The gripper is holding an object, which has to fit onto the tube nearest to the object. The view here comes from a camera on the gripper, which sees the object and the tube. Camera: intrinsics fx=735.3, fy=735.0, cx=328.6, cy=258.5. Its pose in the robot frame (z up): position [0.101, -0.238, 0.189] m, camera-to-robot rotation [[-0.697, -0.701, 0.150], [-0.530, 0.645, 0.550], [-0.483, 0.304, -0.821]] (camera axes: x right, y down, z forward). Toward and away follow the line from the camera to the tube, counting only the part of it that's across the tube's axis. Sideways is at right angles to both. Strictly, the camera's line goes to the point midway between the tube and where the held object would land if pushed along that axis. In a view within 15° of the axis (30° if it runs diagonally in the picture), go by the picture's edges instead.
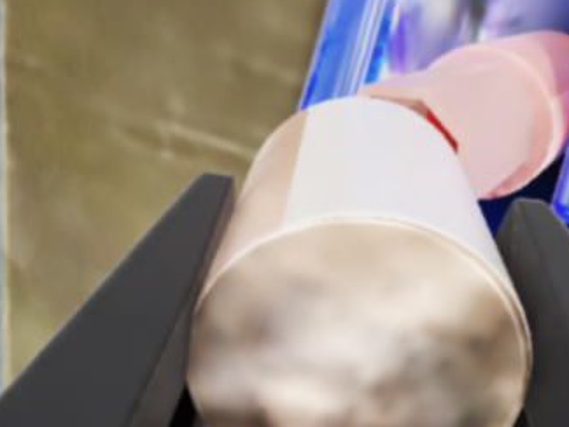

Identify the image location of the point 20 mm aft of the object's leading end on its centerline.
[356, 281]
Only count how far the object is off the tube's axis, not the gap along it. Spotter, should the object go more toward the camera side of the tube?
Yes
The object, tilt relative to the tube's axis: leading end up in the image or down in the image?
up
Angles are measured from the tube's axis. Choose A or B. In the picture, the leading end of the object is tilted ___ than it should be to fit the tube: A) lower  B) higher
B
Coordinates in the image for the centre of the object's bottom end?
[355, 204]
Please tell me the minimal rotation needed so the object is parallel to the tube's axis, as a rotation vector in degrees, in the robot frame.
[-12, 25, 0]
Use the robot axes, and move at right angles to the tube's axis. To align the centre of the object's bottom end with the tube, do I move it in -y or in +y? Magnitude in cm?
-y, 0.32 cm
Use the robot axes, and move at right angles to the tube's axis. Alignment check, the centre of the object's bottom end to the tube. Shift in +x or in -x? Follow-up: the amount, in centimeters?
+x, 0.12 cm
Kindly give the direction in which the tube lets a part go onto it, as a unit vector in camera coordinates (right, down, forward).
[0.48, -0.30, 0.82]
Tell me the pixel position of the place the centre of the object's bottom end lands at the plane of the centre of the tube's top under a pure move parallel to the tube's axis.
[385, 189]
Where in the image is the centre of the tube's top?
[392, 164]
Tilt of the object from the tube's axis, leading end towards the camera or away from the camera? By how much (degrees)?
away, 21°
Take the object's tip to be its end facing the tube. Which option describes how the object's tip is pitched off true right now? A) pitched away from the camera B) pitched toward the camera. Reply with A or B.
A
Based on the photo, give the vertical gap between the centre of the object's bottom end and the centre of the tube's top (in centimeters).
0.82 cm
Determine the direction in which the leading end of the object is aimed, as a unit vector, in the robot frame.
[0.41, 0.21, -0.89]
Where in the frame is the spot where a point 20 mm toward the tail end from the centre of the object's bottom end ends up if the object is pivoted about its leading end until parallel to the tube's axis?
[261, 255]
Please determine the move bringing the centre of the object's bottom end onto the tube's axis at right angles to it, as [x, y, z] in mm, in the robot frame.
[1.2, -3.2, 0.0]
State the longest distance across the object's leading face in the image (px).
220 px
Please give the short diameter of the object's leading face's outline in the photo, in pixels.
205 px
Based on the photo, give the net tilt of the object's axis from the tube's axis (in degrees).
28°
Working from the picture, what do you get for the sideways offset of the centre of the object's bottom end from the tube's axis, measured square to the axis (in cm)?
0.34 cm
